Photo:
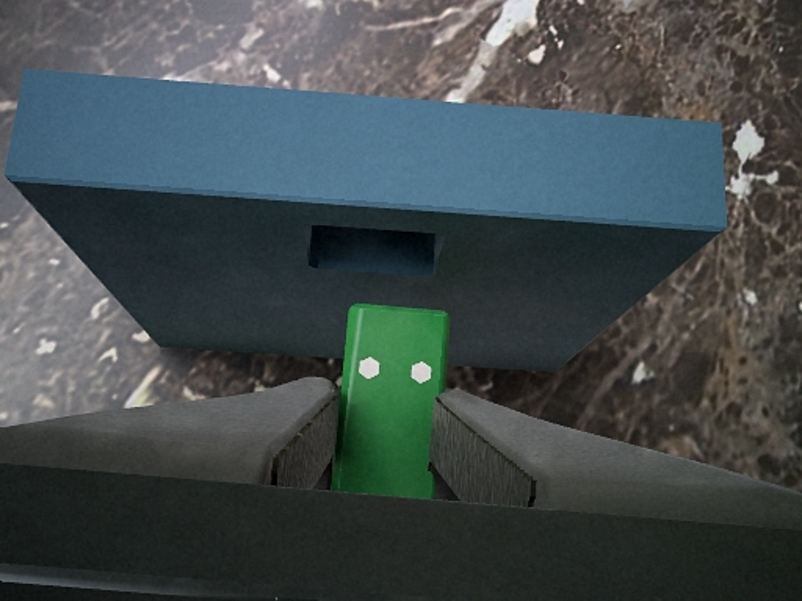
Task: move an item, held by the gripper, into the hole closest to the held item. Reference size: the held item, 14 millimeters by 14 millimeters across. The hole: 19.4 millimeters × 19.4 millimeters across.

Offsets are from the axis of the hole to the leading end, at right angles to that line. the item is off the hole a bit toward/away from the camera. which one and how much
away, 1.2 mm
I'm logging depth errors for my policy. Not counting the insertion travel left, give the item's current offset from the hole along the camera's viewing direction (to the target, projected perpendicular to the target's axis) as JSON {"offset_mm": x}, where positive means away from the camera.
{"offset_mm": 1.2}
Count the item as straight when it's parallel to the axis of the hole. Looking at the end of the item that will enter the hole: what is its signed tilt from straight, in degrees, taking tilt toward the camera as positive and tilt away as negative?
2°
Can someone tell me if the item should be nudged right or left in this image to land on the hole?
It should be nudged left.
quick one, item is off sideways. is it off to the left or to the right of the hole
to the right
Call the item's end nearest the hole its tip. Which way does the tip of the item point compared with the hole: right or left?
Right
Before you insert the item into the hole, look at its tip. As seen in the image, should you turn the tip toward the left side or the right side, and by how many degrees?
The left side, 2 degrees
